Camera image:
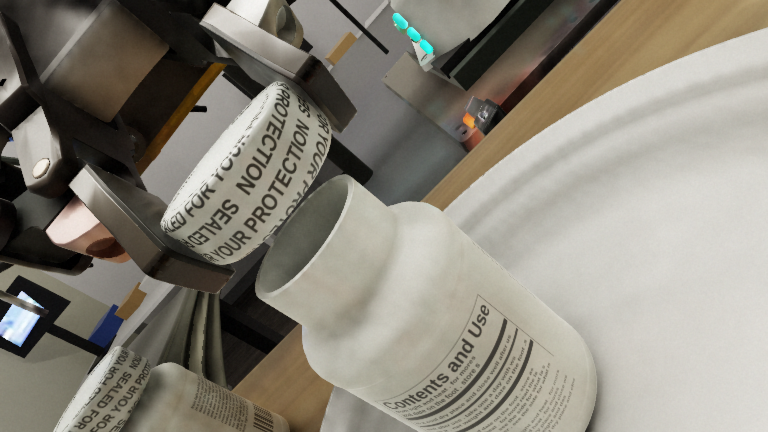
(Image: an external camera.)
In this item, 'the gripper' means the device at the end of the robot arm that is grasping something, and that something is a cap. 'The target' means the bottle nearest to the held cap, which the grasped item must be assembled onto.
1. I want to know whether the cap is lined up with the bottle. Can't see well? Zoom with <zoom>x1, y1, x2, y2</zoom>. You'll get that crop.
<zoom>150, 120, 440, 410</zoom>
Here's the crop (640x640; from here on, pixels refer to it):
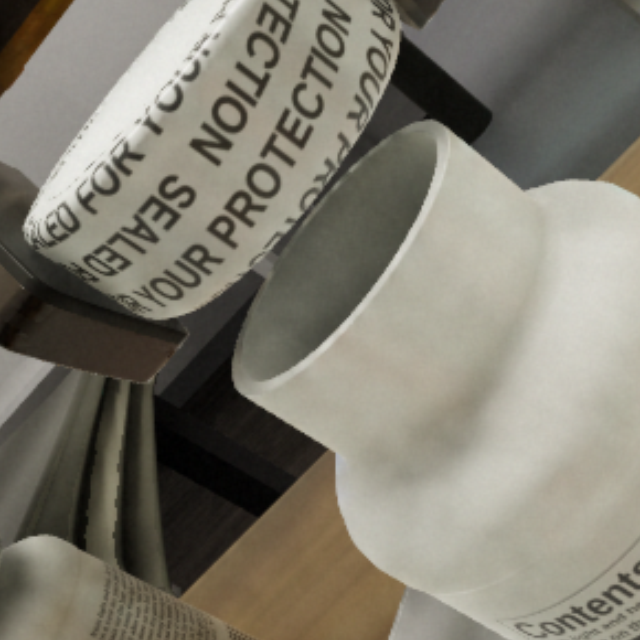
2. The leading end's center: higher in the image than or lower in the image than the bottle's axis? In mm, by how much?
3.6 mm higher
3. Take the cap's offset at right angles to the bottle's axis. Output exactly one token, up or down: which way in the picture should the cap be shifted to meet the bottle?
down
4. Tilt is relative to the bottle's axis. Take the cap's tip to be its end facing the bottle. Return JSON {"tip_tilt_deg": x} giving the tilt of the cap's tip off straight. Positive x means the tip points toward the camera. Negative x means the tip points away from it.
{"tip_tilt_deg": -2}
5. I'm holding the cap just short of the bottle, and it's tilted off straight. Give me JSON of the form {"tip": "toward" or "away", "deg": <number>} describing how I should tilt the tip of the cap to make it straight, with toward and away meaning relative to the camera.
{"tip": "toward", "deg": 2}
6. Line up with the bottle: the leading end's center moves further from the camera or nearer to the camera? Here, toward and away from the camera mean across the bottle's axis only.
nearer
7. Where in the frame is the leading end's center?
(279, 162)
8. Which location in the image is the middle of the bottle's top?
(335, 249)
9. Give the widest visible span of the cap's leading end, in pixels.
392
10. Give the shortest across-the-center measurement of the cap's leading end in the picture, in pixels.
95
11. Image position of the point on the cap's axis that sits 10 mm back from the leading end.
(197, 101)
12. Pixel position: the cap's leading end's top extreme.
(395, 13)
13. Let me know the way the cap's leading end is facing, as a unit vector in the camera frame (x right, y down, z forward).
[0.69, 0.58, 0.43]
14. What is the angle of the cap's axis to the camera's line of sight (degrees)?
76
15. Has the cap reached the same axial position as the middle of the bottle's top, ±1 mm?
no
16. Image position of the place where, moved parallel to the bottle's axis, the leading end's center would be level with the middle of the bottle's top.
(338, 206)
